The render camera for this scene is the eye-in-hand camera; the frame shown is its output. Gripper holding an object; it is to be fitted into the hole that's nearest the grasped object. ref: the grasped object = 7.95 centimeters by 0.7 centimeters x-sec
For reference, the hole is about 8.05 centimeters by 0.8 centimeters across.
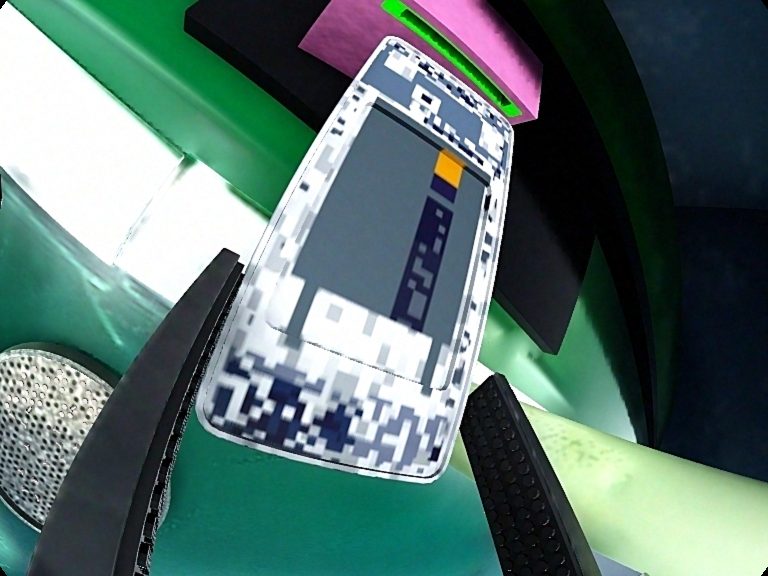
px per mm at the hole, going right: 1.9
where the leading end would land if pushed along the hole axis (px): x=461, y=57
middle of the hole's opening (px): x=460, y=60
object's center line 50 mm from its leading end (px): x=432, y=147
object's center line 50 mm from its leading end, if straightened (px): x=427, y=163
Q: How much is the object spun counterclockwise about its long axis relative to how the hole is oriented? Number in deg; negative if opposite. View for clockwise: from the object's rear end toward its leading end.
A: 10
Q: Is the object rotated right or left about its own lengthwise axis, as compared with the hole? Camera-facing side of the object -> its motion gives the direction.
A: left
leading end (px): x=453, y=82
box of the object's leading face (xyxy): [388, 34, 510, 128]
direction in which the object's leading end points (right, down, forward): [0.30, -0.90, 0.32]
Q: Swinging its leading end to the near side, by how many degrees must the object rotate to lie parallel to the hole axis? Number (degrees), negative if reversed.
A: 14
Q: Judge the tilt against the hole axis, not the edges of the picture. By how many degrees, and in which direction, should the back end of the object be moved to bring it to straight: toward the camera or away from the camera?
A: 14°, away from the camera
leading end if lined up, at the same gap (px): x=452, y=85
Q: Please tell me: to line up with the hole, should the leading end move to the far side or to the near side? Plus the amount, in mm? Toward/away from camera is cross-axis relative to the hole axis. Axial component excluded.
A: far side, 2.4 mm
